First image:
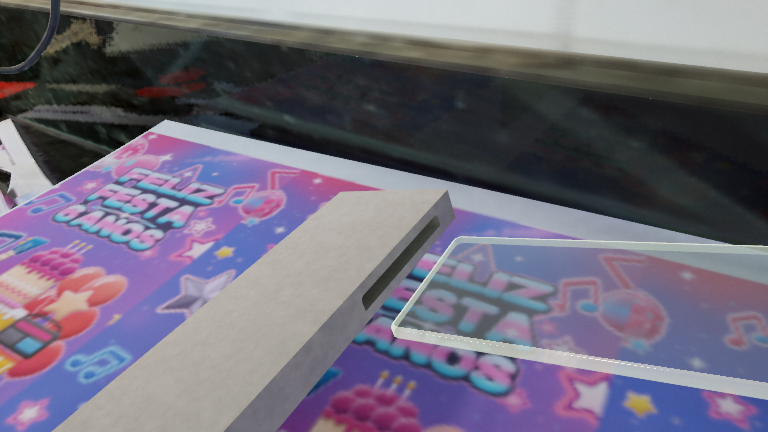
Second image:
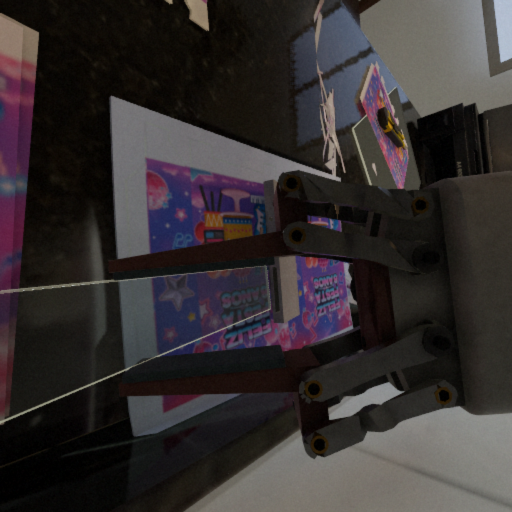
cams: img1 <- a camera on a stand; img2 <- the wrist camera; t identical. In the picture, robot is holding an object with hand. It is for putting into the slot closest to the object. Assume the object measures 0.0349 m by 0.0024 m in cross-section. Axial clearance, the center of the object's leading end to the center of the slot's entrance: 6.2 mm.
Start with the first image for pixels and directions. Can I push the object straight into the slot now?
Not yet. Move the object 0.005 m up in the image. Then guide it straight in.
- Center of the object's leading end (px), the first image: (425, 281)
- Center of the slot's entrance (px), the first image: (404, 258)
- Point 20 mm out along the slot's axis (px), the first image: (480, 262)
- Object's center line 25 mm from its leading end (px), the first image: (530, 290)
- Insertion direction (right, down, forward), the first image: [-0.80, 0.00, 0.60]
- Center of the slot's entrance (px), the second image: (276, 289)
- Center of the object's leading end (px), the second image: (267, 286)
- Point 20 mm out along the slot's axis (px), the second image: (265, 292)
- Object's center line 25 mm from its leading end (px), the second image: (252, 290)
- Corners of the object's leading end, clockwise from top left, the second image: (264, 265), (266, 264), (271, 309), (268, 309)
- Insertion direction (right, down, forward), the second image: [0.46, 0.00, 0.89]
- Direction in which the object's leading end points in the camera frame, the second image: [0.46, -0.02, 0.89]
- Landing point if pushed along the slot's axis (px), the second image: (271, 286)
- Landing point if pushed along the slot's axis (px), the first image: (403, 279)
